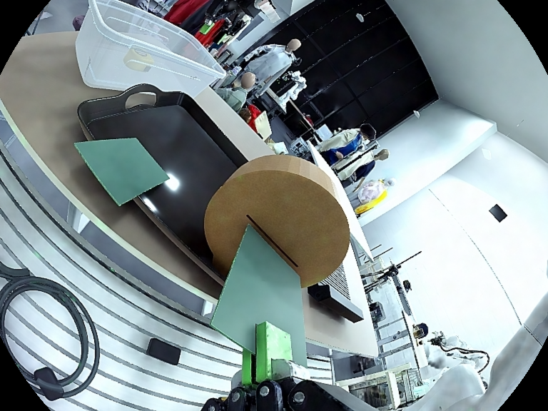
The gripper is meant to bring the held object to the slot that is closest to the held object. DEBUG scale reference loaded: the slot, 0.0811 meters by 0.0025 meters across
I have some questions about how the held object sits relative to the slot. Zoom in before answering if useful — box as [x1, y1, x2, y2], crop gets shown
[190, 200, 380, 390]
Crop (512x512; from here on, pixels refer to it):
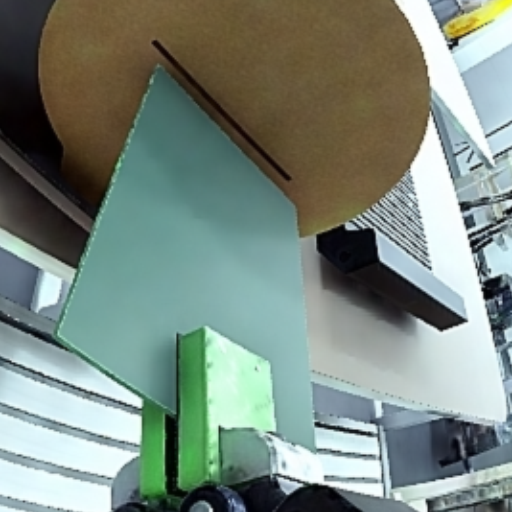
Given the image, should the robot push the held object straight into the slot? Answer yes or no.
No. Swing the held object's rear end 4 degrees left and 11 degrees away from the camera, pivoting on its leading end. Move the held object 3 mm left and 5 mm toward the camera. Then push it straight in.
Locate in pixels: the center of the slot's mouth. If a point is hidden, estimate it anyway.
(226, 116)
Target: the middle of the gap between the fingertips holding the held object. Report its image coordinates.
(206, 354)
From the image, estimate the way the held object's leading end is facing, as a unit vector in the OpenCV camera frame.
[0.04, -0.32, 0.95]
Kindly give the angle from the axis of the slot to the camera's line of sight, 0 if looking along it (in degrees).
39 degrees
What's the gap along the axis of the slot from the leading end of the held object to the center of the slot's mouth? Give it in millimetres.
8 mm
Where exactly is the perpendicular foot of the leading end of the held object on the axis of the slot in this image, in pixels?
(223, 129)
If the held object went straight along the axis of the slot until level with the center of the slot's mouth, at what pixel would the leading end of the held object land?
(232, 128)
